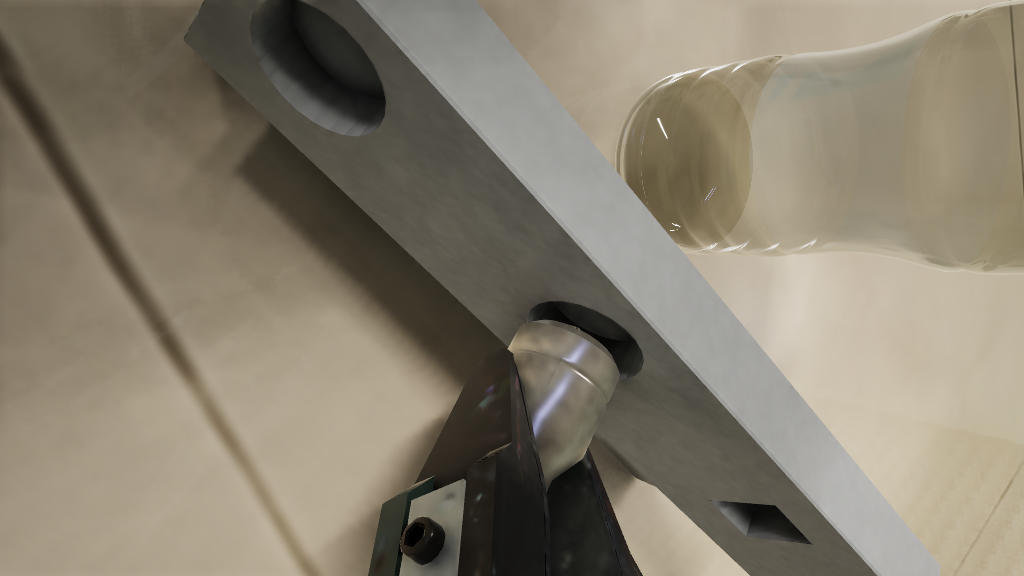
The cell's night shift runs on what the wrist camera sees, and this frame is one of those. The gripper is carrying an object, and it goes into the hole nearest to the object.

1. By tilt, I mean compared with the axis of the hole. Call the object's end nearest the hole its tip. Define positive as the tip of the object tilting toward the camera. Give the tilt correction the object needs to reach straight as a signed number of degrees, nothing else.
-7
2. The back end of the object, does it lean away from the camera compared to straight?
Yes
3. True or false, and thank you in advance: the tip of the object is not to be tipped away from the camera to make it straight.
False
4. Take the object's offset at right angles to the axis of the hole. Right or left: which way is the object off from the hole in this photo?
It's off to the left.
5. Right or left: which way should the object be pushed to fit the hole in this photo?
It should be pushed to the right.
